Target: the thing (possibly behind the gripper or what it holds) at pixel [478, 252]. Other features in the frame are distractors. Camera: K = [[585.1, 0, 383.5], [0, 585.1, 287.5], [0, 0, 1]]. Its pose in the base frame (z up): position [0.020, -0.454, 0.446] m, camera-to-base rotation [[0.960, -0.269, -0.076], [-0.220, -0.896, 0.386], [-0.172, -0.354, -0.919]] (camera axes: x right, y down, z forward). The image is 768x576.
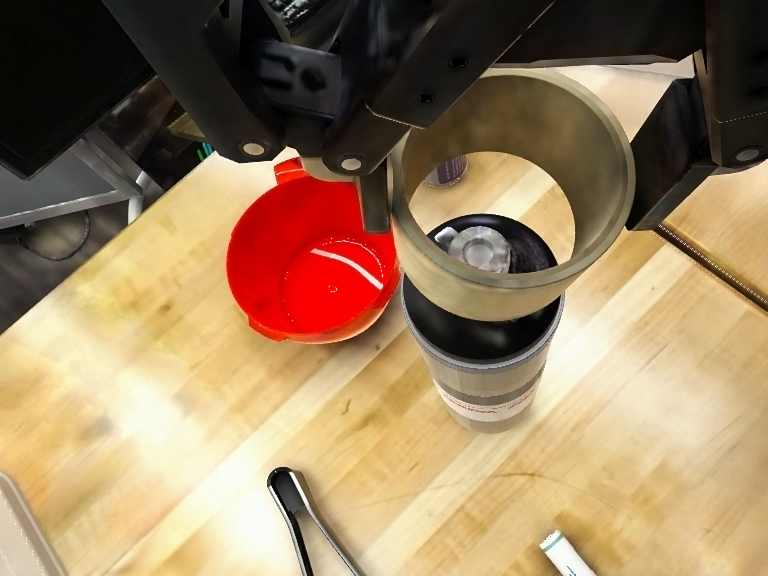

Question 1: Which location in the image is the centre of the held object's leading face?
(489, 228)
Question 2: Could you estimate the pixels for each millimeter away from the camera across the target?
2.4
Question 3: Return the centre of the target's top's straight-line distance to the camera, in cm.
22.7 cm
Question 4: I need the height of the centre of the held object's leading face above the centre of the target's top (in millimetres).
27.2
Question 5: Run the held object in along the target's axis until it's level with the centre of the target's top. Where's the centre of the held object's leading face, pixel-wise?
(489, 260)
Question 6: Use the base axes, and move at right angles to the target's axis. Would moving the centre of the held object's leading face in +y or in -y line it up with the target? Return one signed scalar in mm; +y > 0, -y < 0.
4.3
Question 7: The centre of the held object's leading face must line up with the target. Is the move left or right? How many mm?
4.0 mm left
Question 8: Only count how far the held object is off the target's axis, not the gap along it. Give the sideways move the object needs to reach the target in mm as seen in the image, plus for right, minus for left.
-4.0 mm
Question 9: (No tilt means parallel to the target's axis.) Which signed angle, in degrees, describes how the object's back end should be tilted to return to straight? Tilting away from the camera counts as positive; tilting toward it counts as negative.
+7°
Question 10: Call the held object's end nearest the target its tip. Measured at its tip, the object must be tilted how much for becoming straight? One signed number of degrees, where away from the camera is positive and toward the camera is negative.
-7°
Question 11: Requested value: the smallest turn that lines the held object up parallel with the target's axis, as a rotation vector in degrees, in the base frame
[-9, -4, 0]
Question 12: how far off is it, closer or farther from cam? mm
closer, 3.4 mm
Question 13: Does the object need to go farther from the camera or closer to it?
Farther from the camera, by 3.4 mm.
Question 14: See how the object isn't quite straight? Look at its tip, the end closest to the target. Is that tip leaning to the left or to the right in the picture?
Left
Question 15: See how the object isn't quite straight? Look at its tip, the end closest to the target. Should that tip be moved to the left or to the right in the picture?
Right
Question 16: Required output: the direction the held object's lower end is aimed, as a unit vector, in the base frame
[-0.08, 0.15, -0.99]
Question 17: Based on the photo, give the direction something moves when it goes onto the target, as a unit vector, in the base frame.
[0.00, 0.00, -1.00]
